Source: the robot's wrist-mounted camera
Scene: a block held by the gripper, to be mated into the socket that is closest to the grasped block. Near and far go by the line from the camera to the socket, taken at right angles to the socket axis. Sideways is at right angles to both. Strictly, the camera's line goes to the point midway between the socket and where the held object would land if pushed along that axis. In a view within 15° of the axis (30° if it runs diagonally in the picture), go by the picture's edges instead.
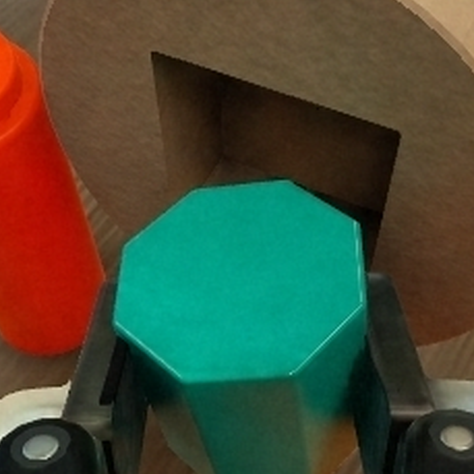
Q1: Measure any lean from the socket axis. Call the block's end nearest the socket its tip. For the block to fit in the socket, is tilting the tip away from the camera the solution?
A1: No
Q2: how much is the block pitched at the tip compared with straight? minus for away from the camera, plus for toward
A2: -13°
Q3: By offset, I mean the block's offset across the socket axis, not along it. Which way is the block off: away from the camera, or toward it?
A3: away
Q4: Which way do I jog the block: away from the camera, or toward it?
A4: toward
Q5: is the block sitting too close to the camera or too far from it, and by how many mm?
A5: too far from the camera, 10.3 mm
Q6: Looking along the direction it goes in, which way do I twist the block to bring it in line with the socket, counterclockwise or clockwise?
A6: Twist it 8° clockwise.
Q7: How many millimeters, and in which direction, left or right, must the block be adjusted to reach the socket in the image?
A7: 4.6 mm, left
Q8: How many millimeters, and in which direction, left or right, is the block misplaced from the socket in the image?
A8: 4.6 mm, right
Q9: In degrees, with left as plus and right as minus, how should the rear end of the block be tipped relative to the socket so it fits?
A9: +23°
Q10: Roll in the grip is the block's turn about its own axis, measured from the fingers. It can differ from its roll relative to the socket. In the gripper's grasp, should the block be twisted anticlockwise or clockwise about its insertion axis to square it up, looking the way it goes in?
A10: Clockwise
